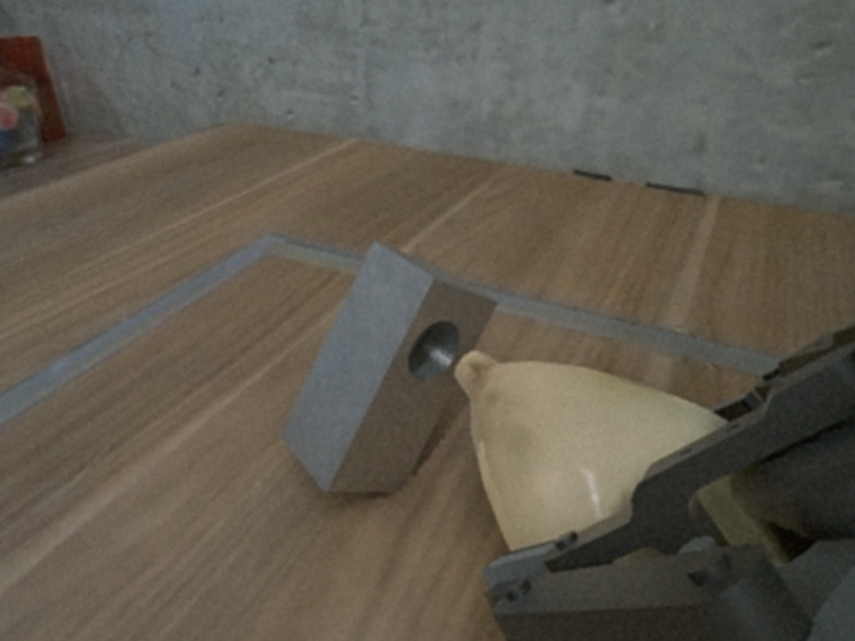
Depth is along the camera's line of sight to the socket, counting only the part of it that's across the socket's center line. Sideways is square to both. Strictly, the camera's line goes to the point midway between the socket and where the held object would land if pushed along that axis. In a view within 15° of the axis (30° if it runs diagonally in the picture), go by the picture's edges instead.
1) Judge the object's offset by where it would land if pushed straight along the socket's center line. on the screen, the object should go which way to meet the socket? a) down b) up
a

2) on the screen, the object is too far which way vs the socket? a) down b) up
b

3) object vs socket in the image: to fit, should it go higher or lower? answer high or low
low

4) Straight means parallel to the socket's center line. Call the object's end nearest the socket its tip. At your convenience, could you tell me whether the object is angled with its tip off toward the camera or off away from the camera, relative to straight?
Toward

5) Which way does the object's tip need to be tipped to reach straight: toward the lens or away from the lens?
Away from the lens, by 6°.

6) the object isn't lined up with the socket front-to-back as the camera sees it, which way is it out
back, away from the camera

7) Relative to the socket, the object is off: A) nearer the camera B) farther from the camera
B

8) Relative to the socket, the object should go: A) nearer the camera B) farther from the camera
A

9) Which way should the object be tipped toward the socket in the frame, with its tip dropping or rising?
dropping

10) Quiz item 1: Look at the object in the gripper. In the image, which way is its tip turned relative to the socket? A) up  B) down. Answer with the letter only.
A

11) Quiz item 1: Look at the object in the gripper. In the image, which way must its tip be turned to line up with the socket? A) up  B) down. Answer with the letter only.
B
